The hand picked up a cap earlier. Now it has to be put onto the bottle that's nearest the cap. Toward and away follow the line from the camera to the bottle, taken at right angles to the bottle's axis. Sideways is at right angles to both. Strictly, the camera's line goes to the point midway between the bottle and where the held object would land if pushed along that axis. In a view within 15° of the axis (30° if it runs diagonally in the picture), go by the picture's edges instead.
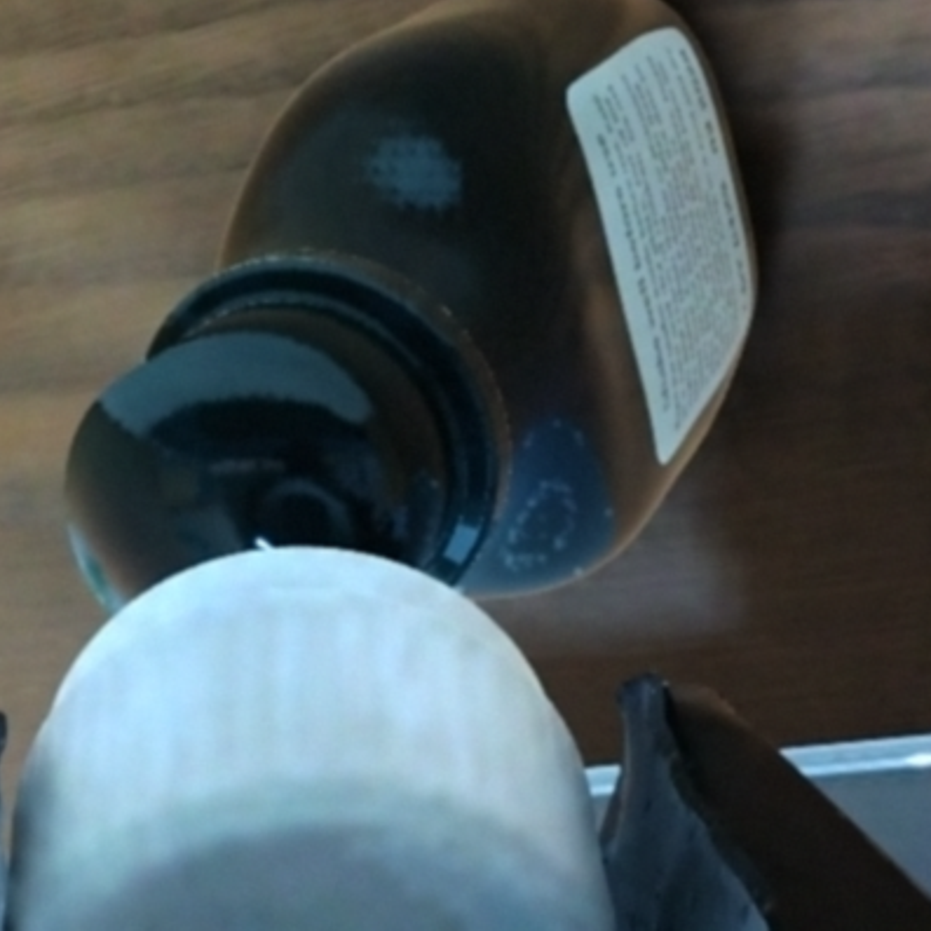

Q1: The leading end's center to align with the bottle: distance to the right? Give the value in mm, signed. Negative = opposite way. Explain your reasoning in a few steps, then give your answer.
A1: Leading end at [299, 770], bottle at [219, 525]
Gap along the axis ≈ 17.3 mm
Pushed straight on, it lands at [406, 638]
Its miss has a component of 212.9 px to the right
Scale that way ≈ 15.36 px/mm
Offset = 212.9 / 15.36 = 13.9 mm
Final answer: -13.9
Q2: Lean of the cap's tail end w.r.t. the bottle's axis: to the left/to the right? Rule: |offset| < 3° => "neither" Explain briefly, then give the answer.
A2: Leading end at [299, 770]
10 mm back along its center line: [305, 889]
If it were straight, that would be at [222, 866]
The difference has a component of 75.2 px to the right
At about 19.98 px/mm, that's 75.2 / 19.98 = 3.8 mm
Its tail end leans asin(3.8 / 10) = 22° that way, so its leading end points to the left
Final answer: right
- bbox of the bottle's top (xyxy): [63, 355, 388, 690]
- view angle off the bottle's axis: 35°
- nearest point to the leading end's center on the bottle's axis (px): [89, 636]
